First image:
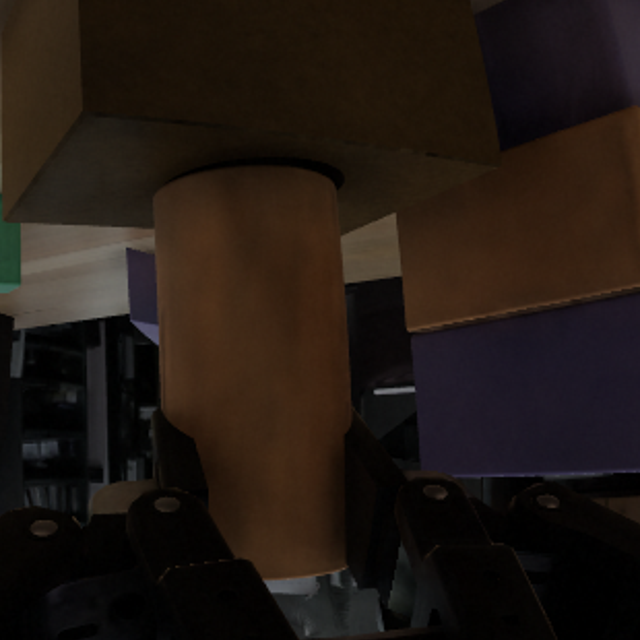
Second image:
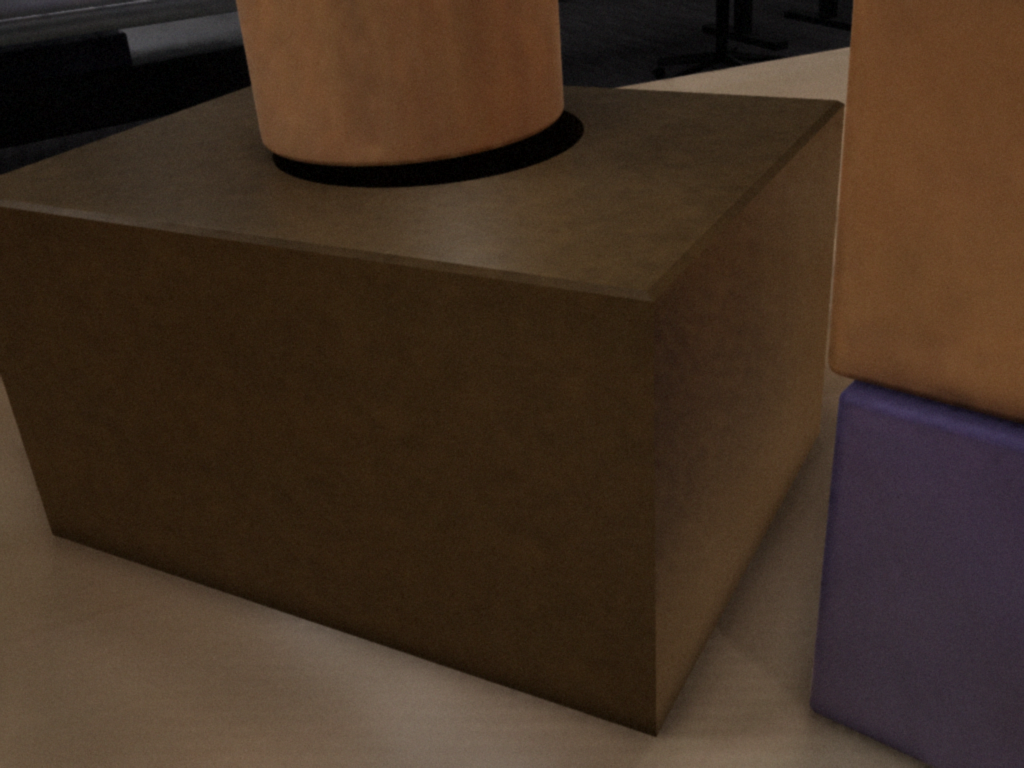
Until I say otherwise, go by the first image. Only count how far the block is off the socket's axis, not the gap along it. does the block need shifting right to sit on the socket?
yes
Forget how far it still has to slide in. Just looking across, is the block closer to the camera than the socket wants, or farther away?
closer
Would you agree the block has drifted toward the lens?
Yes
